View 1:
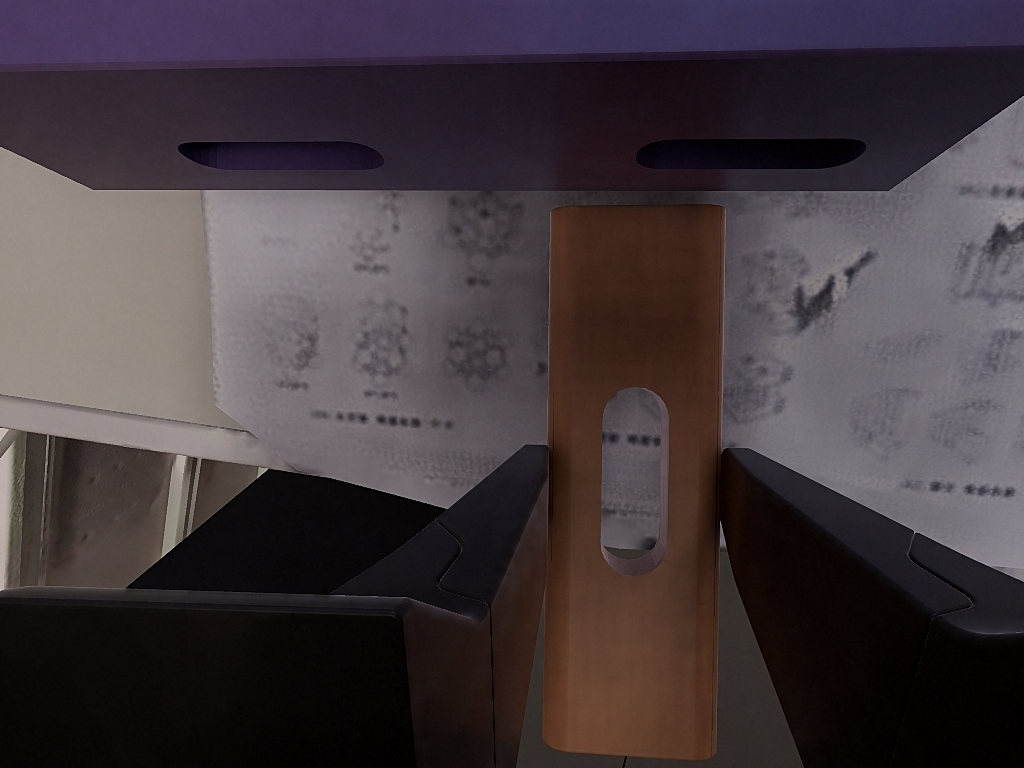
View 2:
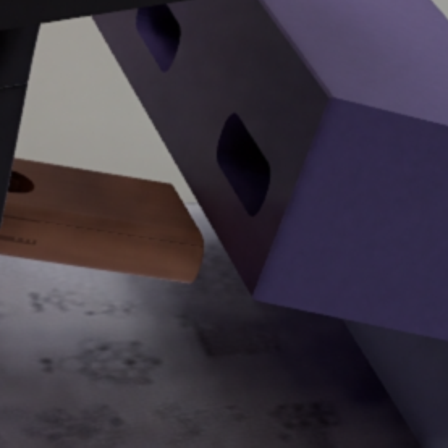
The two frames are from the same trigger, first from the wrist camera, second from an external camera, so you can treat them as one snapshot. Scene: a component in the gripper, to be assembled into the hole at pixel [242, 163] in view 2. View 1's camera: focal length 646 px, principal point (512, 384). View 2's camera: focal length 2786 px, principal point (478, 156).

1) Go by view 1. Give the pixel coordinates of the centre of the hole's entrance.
(746, 154)
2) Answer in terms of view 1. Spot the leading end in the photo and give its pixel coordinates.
(636, 212)
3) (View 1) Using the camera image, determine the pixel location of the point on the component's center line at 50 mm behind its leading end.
(631, 509)
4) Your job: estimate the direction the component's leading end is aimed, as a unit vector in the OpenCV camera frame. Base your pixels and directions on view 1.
[0.01, -1.00, -0.01]
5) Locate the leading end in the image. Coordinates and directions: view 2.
(179, 232)
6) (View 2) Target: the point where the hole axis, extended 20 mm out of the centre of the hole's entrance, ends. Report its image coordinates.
(138, 139)
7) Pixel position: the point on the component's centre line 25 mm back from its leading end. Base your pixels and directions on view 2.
(49, 211)
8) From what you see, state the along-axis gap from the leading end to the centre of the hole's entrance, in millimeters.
1.5 mm
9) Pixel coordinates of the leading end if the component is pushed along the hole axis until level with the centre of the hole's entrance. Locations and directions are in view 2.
(187, 234)
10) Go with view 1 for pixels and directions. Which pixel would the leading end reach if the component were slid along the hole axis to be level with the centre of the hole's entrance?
(636, 203)
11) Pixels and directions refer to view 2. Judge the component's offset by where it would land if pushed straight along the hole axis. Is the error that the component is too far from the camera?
Yes
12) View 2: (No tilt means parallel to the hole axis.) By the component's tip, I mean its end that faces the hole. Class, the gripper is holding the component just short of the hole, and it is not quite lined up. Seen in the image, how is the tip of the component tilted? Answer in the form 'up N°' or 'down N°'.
up 3°
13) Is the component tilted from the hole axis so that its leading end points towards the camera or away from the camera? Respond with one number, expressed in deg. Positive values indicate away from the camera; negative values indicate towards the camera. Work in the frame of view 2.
0
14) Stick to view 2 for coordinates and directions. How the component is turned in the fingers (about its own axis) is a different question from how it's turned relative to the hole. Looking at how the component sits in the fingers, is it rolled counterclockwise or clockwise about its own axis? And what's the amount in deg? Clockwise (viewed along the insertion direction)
counterclockwise, 2 degrees
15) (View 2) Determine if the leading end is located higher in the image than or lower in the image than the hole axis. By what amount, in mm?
lower, 14.6 mm
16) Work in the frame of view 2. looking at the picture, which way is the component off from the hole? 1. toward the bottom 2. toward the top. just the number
1
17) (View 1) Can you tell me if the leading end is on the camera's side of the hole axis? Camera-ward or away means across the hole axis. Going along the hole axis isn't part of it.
no
